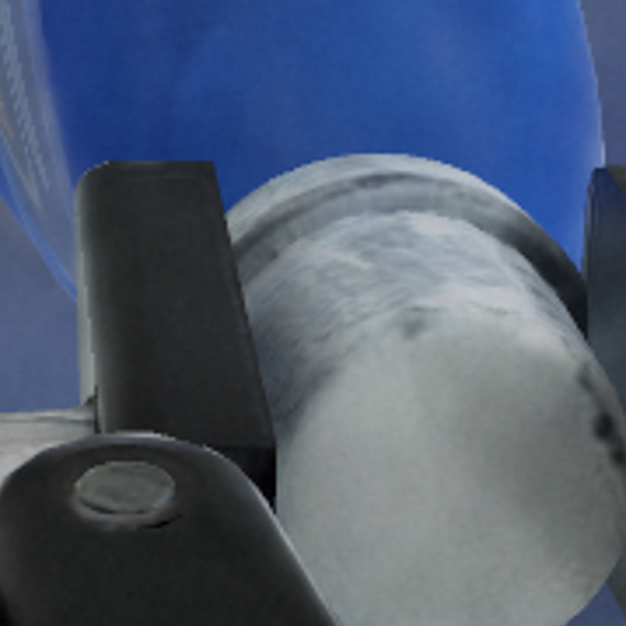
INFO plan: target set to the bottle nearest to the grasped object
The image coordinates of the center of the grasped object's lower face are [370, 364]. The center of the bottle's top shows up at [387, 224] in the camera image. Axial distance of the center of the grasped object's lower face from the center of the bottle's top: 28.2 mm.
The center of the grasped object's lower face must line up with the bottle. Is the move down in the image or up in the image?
up

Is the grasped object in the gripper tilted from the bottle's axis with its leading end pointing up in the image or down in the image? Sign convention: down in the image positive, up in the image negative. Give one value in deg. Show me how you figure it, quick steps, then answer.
Leading end at [370, 364]
20 mm back along its center line: [438, 465]
If it were straight, that would be at [450, 482]
The difference has a component of 17.9 px up in the image
At about 18.27 px/mm, that's 17.9 / 18.27 = 1.0 mm
Its back end leans asin(1.0 / 20) = 3° that way, so its leading end points down in the image
Final answer: 3

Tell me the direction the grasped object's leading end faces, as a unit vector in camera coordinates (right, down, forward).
[-0.05, -0.13, 0.99]

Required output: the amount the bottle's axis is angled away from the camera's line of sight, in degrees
20

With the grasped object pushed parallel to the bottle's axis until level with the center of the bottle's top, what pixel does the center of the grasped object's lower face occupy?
[283, 235]
